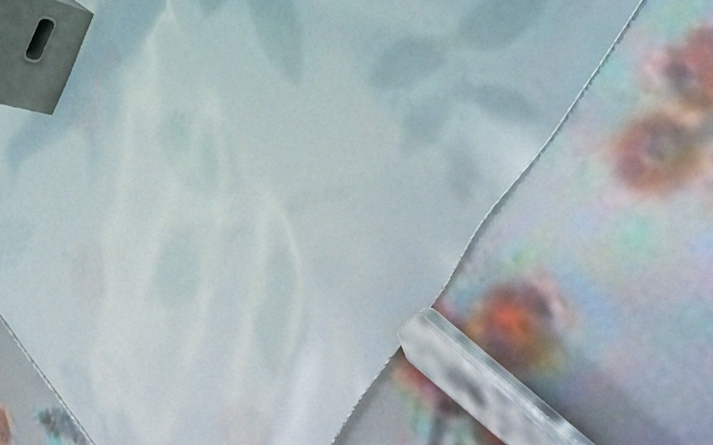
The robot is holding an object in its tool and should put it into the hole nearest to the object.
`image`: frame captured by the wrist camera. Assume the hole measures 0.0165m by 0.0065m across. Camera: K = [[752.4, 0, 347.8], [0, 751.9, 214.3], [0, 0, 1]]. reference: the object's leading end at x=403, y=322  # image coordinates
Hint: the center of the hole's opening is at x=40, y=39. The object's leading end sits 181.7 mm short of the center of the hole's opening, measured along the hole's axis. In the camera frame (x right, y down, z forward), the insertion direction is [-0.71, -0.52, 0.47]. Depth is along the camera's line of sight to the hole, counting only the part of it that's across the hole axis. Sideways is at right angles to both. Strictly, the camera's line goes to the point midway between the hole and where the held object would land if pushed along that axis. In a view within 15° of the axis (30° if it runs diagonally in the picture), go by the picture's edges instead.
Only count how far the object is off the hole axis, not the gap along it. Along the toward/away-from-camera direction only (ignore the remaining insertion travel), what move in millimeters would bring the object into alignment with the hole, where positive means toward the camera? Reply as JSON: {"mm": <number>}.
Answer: {"mm": 1.9}

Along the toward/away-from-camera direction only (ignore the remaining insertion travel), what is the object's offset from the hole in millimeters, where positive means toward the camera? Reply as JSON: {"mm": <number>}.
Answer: {"mm": -1.9}

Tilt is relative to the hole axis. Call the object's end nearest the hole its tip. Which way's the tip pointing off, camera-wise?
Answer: Toward the camera.

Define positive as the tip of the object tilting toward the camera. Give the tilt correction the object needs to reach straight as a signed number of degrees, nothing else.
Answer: -5

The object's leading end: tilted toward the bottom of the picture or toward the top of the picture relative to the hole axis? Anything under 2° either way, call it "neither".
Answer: neither

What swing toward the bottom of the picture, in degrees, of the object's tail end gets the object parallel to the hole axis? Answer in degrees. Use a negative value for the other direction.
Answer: -1

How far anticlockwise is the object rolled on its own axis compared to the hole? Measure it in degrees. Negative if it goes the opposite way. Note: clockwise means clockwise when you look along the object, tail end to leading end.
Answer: 16

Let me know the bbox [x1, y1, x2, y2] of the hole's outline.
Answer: [25, 18, 53, 59]

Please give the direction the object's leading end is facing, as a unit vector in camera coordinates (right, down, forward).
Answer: [-0.72, -0.57, 0.39]

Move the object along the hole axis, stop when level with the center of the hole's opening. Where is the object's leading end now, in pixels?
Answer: x=46, y=38
